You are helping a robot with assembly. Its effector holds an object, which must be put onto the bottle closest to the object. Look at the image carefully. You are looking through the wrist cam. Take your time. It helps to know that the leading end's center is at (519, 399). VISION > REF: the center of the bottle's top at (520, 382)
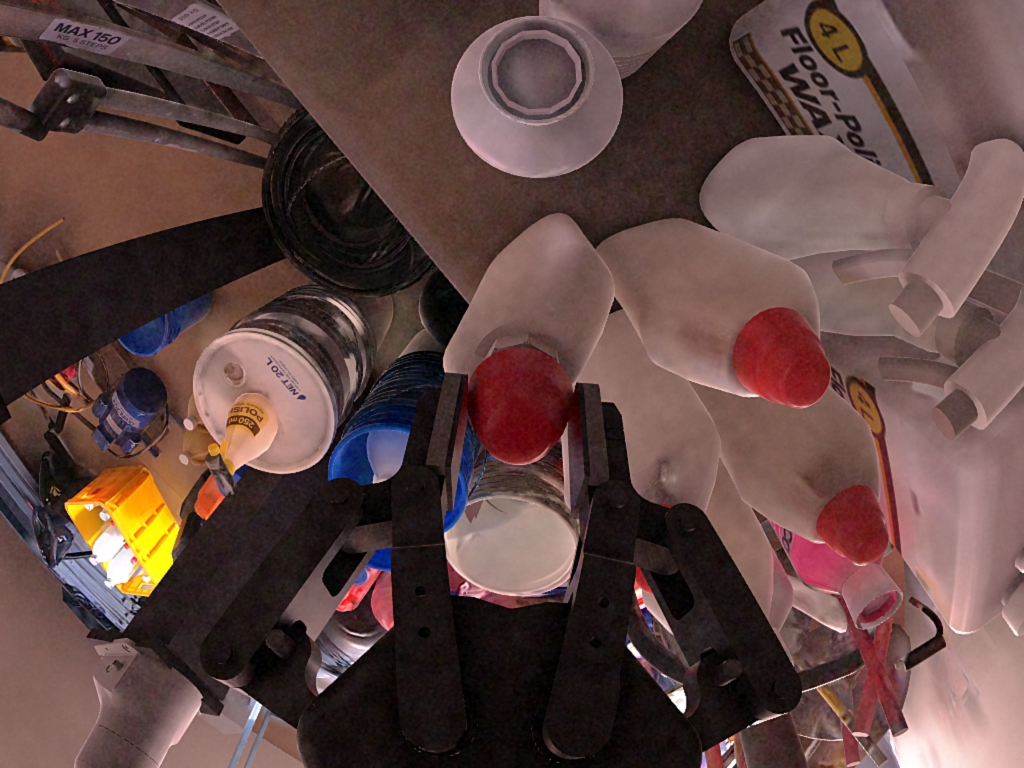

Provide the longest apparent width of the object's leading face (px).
107

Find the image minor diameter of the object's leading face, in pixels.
100

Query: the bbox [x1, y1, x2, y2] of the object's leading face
[466, 347, 573, 447]

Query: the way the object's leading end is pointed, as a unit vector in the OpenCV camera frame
[0.03, -0.31, 0.95]

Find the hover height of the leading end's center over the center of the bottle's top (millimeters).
4.5

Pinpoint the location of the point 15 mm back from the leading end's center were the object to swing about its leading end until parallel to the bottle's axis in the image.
(518, 421)

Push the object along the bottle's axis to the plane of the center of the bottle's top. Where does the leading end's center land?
(520, 393)

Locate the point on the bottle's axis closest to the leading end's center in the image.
(519, 388)

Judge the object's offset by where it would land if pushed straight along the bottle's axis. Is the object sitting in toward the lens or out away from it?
out

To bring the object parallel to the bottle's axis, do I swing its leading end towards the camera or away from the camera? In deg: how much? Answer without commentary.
6° towards

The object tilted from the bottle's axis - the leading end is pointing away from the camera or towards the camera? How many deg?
6° away

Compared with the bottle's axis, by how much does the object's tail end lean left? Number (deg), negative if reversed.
-1
